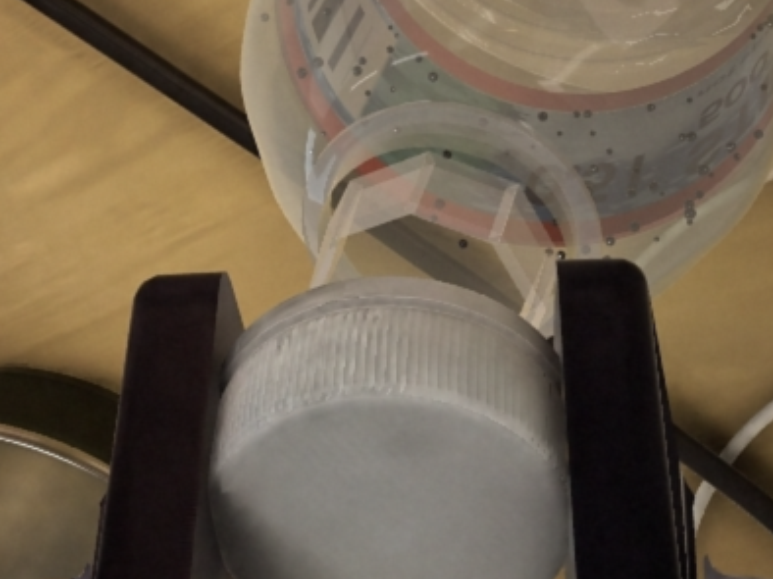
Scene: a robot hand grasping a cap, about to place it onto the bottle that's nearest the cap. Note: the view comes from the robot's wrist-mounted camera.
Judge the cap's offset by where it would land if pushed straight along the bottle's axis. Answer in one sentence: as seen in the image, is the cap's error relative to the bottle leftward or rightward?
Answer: Its error is rightward.

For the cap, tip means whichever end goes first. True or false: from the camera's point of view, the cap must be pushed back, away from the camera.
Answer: True

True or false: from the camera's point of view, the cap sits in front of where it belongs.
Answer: True

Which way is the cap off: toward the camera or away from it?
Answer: Toward the camera, 9 mm.

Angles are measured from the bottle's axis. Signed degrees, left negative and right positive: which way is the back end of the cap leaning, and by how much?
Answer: +12°

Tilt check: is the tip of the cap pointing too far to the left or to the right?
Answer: left

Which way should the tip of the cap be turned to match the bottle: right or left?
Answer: Right

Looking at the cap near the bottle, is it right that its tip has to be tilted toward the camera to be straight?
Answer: Yes

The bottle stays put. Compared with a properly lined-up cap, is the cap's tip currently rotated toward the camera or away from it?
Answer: The tip is rotated 3° away from the camera.

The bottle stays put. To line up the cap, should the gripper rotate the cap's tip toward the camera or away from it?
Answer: Rotate the tip 3° toward the camera.
